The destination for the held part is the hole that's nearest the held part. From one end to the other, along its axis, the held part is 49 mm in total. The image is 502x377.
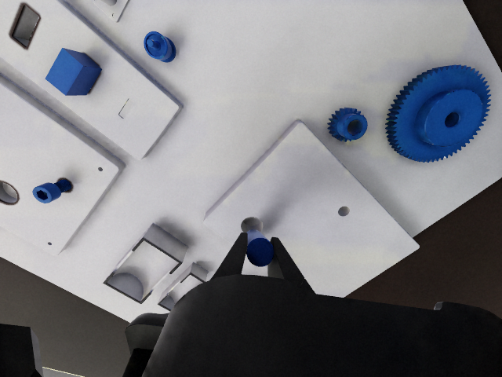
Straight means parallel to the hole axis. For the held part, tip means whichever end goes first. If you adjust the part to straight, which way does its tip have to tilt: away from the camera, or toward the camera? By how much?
Toward the camera, 29 degrees
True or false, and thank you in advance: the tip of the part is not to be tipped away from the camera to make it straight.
True
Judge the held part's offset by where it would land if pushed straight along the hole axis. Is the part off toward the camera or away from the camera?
away from the camera
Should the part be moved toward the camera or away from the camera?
toward the camera
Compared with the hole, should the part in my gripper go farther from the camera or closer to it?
It should go closer to the camera.
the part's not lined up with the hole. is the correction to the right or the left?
to the left
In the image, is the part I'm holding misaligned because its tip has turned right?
No
